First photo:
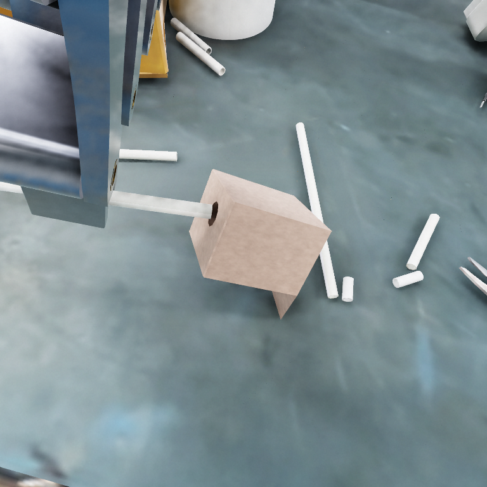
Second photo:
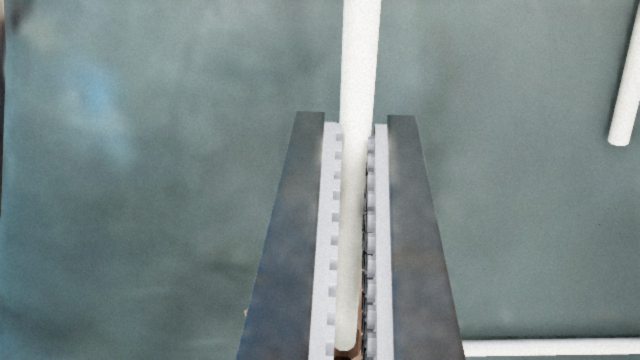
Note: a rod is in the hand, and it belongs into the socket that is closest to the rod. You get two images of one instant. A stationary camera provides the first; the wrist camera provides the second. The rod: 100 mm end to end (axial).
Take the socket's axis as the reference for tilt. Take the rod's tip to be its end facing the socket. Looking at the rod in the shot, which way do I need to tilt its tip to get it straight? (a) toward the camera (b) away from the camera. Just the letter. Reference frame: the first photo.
b
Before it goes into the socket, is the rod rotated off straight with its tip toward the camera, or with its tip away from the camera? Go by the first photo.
It's rotated with its tip toward the camera.
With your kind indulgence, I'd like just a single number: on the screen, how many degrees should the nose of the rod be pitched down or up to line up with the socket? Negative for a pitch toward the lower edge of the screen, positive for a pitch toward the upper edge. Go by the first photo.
-8°
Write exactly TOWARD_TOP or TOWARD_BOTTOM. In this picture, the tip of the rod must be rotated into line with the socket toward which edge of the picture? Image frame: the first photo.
TOWARD_BOTTOM
